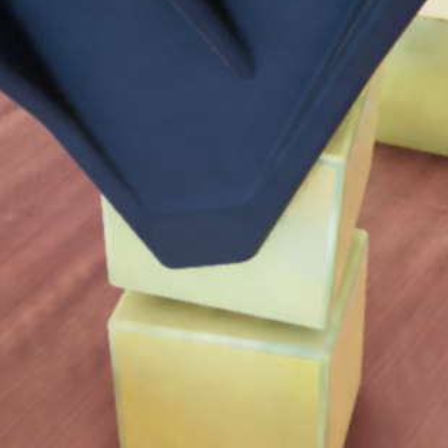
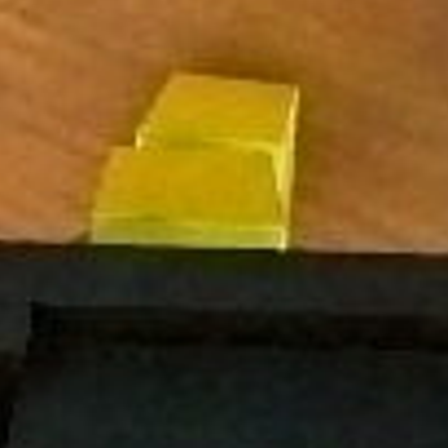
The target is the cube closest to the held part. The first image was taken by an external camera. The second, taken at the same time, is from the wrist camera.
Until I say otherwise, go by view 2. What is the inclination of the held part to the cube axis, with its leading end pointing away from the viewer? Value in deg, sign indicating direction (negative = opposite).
8.2

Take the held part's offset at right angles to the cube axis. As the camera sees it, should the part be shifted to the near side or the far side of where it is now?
the near side

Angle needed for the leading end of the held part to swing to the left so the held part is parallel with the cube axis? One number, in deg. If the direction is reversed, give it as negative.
-9.0

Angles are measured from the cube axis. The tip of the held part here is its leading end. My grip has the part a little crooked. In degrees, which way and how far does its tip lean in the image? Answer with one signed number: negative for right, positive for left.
9.0°
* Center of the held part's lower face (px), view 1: (245, 224)
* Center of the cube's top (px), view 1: (244, 272)
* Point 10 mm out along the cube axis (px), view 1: (243, 211)
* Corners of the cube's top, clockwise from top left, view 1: (169, 199), (371, 226), (331, 357), (103, 323)
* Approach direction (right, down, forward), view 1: [-0.02, 0.77, 0.64]
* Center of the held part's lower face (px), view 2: (187, 227)
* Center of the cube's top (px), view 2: (206, 209)
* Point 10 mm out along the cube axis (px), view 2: (196, 238)
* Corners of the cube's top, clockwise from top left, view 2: (135, 124), (285, 142), (278, 297), (130, 274)
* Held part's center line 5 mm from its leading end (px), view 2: (186, 240)
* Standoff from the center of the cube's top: 6 mm
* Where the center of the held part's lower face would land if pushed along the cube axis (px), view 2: (193, 210)
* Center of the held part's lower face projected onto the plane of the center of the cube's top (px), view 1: (245, 261)
